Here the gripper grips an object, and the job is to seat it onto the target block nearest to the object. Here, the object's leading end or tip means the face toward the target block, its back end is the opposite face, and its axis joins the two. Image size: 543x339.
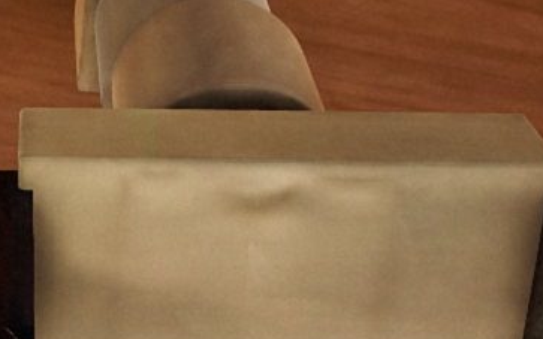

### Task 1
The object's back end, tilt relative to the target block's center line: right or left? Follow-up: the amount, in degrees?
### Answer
Right, 1°

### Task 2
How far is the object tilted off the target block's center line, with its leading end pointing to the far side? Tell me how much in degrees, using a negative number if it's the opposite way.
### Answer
4

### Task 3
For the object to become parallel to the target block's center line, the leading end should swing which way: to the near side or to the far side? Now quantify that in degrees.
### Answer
Near side, 4°

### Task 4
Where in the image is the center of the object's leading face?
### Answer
[264, 215]

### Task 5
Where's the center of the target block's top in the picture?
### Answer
[232, 187]

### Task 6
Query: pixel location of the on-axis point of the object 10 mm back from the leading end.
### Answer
[276, 254]

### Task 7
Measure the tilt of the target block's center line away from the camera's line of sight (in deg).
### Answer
31°

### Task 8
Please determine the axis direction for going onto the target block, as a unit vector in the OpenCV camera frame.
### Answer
[-0.02, -0.47, 0.88]

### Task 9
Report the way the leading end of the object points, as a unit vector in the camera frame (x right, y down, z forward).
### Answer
[-0.02, -0.40, 0.92]

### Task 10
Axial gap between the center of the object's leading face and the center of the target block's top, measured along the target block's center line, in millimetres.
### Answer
8.3 mm

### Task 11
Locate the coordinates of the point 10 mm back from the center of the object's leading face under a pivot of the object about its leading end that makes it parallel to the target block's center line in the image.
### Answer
[276, 259]

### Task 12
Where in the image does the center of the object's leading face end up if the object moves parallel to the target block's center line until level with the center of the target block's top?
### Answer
[255, 182]
